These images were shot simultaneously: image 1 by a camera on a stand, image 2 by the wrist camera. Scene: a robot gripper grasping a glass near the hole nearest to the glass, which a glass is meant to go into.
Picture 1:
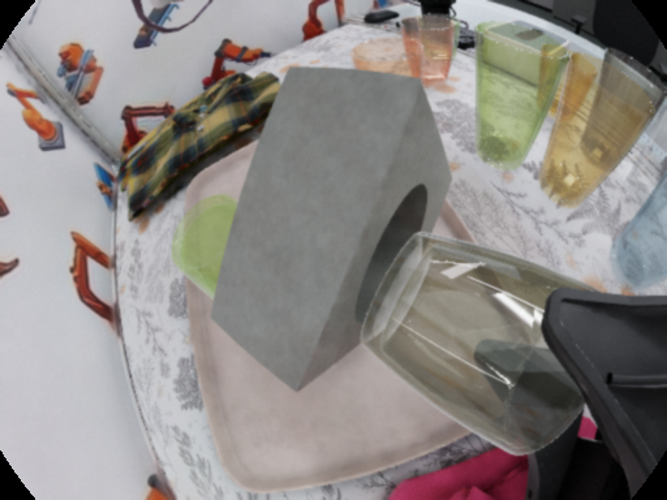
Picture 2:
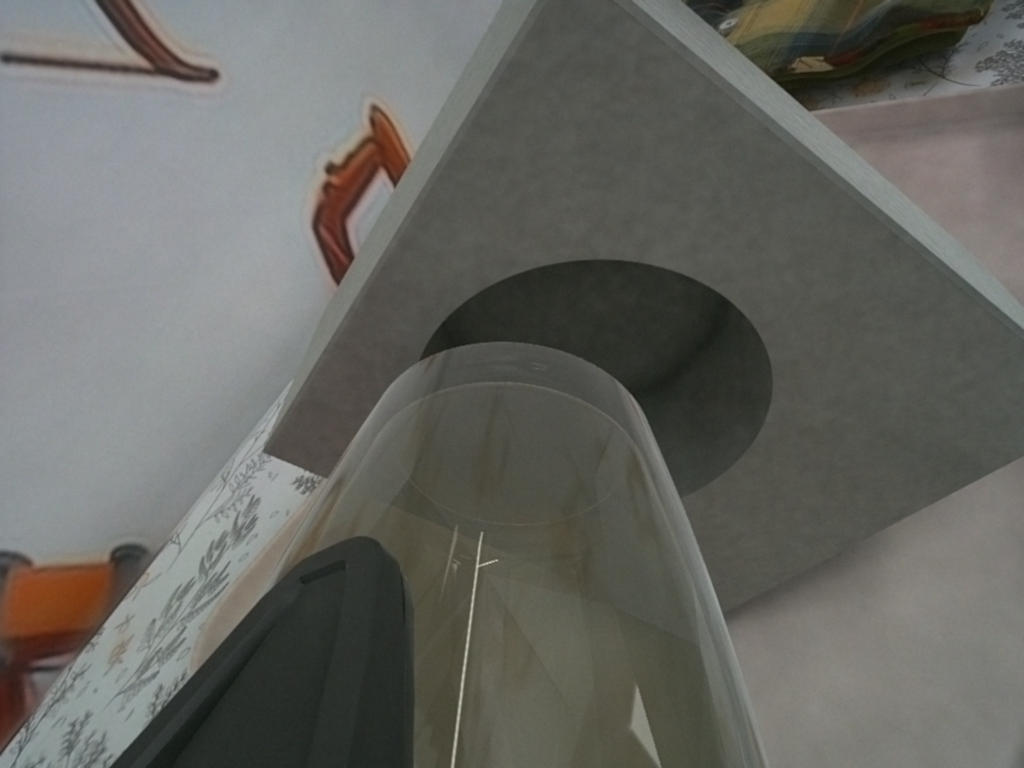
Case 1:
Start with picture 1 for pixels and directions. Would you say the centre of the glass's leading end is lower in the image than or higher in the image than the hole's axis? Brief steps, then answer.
Leading end at (394, 289), hole at (396, 256)
Gap along the axis ≈ 7.3 mm
Pushed straight in, it lands at (379, 282)
Its miss has a component of 30.0 px down in the image
Scale that way ≈ 2.24 px/mm
Offset = 30.0 / 2.24 = 13.4 mm
=> Lower
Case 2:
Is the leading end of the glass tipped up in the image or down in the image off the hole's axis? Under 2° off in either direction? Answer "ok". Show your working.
Leading end at (394, 289)
50 mm back along its center line: (498, 342)
If it were straight, that would be at (497, 341)
The difference has a component of 0.3 px up in the image
At about 2.49 px/mm, that's 0.3 / 2.49 = 0.1 mm
Its back end leans asin(0.1 / 50) = 0° that way
=> ok
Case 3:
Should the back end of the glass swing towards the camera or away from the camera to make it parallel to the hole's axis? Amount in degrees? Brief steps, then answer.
If it were straight, the glass would be seen about 80° from end-on
It's seen about 78° from end-on
Its back end leans 80 - 78 = 2° towards the camera, so its leading end points away from the camera
=> Away, 2°
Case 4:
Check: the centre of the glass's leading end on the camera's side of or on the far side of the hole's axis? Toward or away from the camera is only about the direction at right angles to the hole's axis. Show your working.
Picture 1: leading end at (394, 289), hole at (396, 256)
Picture 2: leading end at (510, 448), hole at (588, 412)
Let g be the gap along the axis, d the offset away from picture 1's camera, and s the offset downward in picture 1
s ≈ 13.4 mm
In picture 1 it looks 5.2 mm out along the axis: 0.98 g + 0.22 d - 0.01 s = 5.2
In picture 2 it looks -15.7 mm across the axis (right is positive): 0.61 d - 0.79 s = -15.7
Solving: g = 7.3 mm, d = -8.4 mm
=> Camera's side
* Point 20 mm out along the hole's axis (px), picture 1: (435, 275)
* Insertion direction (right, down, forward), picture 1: [-0.81, -0.41, 0.43]
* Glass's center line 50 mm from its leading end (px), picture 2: (486, 714)
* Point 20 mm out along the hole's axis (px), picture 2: (593, 491)
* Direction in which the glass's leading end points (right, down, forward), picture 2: [0.06, -0.66, 0.75]
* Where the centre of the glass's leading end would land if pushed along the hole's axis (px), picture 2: (512, 421)
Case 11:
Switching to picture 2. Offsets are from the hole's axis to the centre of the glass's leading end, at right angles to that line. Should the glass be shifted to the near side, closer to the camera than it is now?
Yes
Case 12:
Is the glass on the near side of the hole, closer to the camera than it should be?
No
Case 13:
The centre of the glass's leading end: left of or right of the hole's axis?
Left
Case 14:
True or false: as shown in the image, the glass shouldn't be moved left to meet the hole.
True
